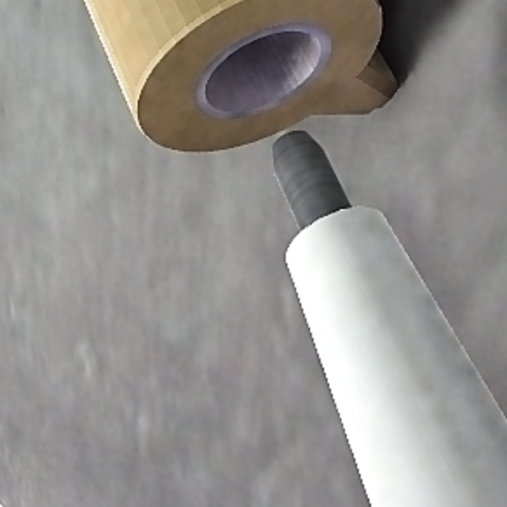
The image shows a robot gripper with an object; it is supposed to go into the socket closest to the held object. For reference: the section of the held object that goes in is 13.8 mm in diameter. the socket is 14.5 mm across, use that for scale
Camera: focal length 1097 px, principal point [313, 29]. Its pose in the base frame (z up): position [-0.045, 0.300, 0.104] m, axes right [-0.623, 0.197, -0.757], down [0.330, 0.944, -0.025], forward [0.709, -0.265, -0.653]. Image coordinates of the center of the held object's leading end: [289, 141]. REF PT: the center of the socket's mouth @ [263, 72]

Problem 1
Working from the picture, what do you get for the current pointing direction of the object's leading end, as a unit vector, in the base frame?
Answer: [0.43, -0.90, -0.09]

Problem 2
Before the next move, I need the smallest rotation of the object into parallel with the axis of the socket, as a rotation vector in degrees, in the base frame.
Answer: [-5, -2, -3]

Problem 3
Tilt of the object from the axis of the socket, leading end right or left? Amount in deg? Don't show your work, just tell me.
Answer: 1° right

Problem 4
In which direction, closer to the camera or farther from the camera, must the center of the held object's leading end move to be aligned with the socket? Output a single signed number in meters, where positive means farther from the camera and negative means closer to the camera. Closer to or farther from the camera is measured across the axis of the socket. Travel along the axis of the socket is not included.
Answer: 0.0005

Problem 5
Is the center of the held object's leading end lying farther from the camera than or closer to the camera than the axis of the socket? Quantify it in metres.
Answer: 0.0005 m closer

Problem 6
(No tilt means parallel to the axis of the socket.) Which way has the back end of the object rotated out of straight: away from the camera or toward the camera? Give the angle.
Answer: Toward the camera, 6°

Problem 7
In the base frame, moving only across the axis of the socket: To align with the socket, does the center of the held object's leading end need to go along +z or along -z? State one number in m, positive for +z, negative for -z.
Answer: -0.0010

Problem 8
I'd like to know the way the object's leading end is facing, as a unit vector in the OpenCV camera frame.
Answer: [-0.37, -0.71, 0.60]

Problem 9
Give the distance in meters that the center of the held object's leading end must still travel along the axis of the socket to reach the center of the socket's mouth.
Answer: 0.0096 m

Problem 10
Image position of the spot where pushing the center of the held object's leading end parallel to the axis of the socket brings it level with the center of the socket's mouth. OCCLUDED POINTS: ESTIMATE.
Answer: [255, 74]
